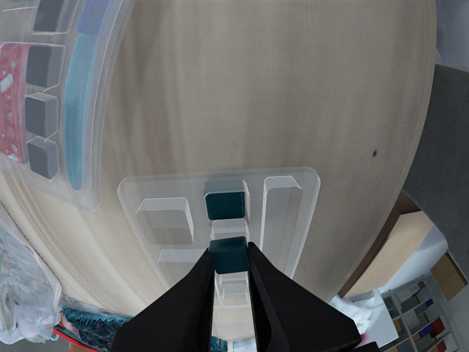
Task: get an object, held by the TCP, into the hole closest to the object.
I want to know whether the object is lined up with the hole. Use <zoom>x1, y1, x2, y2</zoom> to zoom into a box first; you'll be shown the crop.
<zoom>190, 180, 290, 280</zoom>
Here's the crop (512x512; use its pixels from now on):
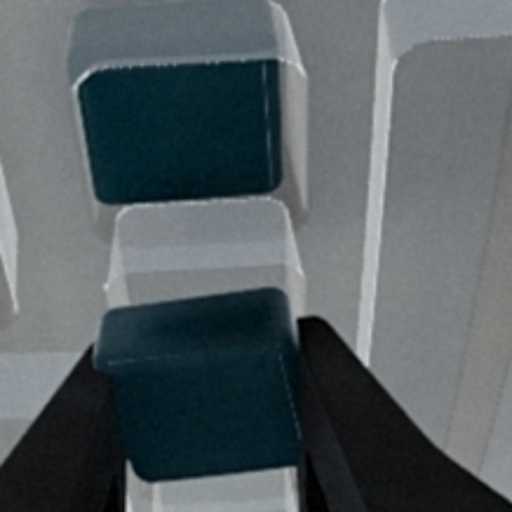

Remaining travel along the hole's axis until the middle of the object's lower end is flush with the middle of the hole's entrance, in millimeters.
5.1 mm

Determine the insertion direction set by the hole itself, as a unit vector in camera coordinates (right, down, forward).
[-0.05, -0.53, 0.85]

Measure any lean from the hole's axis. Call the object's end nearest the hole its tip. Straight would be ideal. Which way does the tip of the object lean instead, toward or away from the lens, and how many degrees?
Away from the lens, 9.8°

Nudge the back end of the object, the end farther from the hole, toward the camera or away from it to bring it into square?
Away from it

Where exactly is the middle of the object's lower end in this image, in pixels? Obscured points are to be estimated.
(209, 357)

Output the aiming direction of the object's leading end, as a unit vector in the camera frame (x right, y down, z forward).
[0.00, -0.37, 0.93]

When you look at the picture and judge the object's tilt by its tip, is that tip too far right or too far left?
The tip is too far right.

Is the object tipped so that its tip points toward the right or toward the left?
Its tip points toward the right.

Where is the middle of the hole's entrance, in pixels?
(208, 337)

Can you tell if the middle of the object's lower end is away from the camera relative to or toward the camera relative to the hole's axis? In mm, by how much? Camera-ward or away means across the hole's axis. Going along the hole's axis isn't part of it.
Toward, 2.7 mm

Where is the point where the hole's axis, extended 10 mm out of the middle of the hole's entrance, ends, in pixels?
(212, 407)

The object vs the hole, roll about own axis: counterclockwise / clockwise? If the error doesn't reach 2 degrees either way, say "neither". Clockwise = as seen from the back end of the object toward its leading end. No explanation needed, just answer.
Counterclockwise

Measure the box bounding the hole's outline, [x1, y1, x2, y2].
[100, 263, 307, 398]

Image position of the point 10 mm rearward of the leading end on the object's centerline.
(208, 422)

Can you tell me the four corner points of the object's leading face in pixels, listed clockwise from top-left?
(97, 301), (286, 274), (313, 407), (142, 428)

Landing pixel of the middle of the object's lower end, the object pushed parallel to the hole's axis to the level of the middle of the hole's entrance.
(207, 322)

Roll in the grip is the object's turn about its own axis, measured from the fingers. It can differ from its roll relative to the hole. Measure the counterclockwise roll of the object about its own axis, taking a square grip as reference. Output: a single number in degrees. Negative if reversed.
+10.6
